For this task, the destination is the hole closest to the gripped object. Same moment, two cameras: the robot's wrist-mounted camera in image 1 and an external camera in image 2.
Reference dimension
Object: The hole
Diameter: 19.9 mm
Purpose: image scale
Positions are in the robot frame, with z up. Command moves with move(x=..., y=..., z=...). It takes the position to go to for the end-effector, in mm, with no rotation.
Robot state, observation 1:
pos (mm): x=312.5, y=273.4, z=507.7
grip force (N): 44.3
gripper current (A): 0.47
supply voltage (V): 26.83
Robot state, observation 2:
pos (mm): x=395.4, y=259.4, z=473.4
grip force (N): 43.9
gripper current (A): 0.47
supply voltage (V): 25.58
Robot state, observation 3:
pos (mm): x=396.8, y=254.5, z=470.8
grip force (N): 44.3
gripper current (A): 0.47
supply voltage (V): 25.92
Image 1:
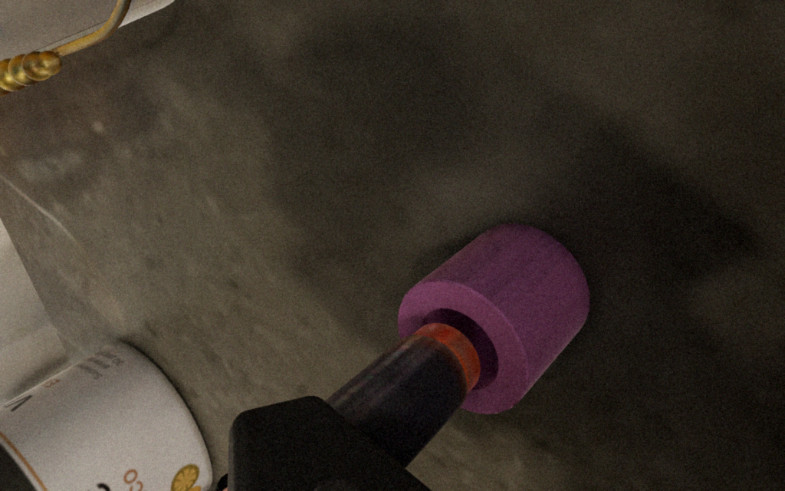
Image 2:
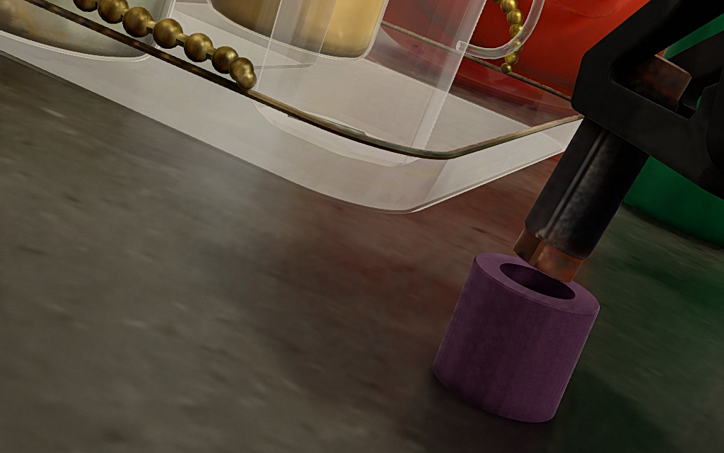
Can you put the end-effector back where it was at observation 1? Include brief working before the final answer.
Now at x=396.8, y=254.5, z=470.8
Move by x=-84.3, y=18.9, z=36.9
x: 396.8 - 84.3 = 312.5
y: 254.5 + 18.9 = 273.4
z: 470.8 + 36.9 = 507.7
Answer: move(x=312.5, y=273.4, z=507.7)

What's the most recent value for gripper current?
0.47 A
